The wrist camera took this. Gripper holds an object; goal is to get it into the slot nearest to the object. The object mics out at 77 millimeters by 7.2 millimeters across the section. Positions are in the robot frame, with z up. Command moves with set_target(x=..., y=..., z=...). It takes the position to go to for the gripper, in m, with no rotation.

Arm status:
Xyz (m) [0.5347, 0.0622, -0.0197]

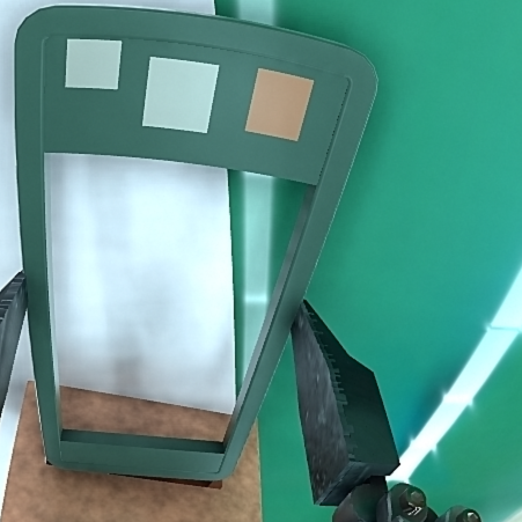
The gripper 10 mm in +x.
set_target(x=0.5447, y=0.0622, z=-0.0197)
